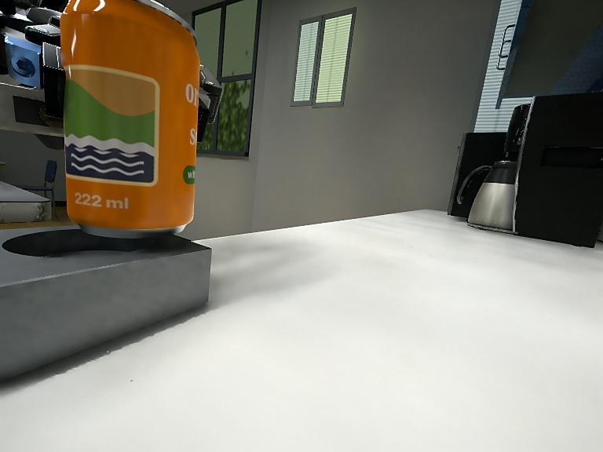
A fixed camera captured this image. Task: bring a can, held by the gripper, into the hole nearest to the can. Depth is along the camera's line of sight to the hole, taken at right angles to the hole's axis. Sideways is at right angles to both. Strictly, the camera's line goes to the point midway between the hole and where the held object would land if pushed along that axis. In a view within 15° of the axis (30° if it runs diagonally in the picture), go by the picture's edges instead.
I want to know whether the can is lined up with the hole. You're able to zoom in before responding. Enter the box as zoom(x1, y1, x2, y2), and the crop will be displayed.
zoom(0, 0, 370, 370)
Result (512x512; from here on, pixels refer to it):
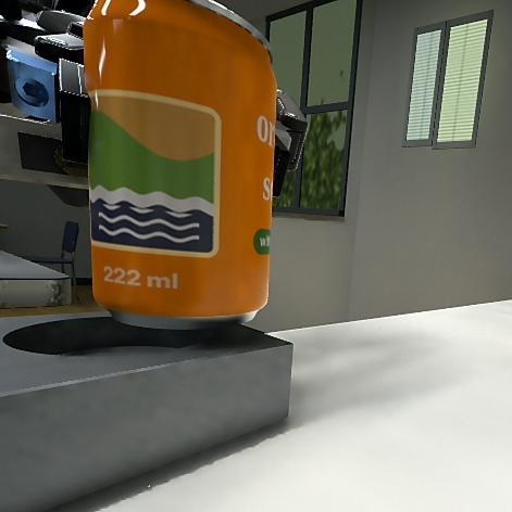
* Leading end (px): [189, 315]
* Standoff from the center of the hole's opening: 6.0 mm
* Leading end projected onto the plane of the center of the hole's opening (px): [188, 330]
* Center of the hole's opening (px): [121, 332]
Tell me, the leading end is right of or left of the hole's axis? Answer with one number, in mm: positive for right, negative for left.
21.4
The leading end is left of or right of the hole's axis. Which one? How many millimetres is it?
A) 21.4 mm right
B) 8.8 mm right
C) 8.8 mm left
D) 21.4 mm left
A
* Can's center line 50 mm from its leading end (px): [189, 187]
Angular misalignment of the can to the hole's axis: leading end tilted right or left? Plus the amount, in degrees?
Right, 1°
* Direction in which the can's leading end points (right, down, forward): [-0.11, 0.98, 0.17]
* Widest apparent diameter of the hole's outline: 210 px
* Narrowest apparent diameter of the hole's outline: 39 px
